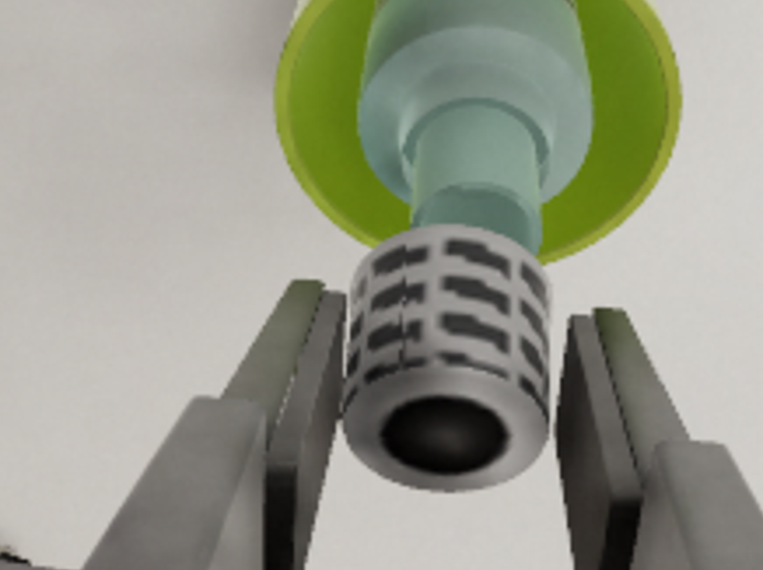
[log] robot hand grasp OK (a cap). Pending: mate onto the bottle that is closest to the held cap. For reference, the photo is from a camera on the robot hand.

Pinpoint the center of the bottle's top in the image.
(476, 235)

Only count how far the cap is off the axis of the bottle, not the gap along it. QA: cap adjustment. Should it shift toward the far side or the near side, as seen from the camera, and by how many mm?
Far side, 4.9 mm

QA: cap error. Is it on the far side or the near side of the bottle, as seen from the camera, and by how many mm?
Near side, 4.9 mm

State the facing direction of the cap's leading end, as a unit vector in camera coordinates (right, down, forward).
[0.02, -0.72, 0.69]

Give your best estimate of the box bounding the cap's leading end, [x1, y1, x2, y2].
[349, 224, 552, 368]

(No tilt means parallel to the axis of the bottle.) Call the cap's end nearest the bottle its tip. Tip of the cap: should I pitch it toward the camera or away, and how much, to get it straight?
Away, 5°

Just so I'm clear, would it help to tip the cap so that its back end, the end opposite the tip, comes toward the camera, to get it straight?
Yes

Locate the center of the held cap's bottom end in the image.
(451, 300)

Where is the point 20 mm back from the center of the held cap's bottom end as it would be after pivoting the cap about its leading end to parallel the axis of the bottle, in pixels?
(448, 408)

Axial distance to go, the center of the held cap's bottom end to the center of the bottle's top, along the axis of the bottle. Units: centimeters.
2.09 cm

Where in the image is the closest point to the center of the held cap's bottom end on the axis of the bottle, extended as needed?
(475, 328)

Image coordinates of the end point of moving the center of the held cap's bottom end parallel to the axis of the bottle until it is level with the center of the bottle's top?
(454, 209)
